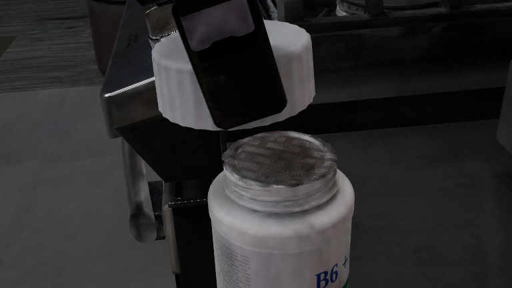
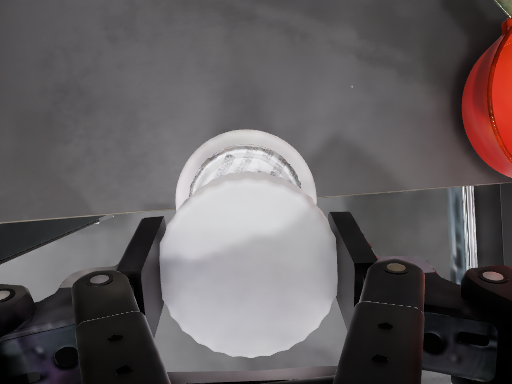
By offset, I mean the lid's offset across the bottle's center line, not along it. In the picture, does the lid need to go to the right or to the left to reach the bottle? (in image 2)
It needs to go to the left.
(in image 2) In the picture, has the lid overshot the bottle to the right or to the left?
It has overshot to the right.
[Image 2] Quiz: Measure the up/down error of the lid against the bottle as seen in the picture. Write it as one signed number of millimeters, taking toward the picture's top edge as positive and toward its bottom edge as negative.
-13.9 mm
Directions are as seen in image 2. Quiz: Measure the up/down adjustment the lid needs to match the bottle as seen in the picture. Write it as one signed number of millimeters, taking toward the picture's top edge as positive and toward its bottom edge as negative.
+13.9 mm
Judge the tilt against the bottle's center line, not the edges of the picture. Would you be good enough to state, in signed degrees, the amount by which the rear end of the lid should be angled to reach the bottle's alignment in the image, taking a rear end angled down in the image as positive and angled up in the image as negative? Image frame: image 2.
-3°
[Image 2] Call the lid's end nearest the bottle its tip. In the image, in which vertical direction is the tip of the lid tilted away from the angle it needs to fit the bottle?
Up
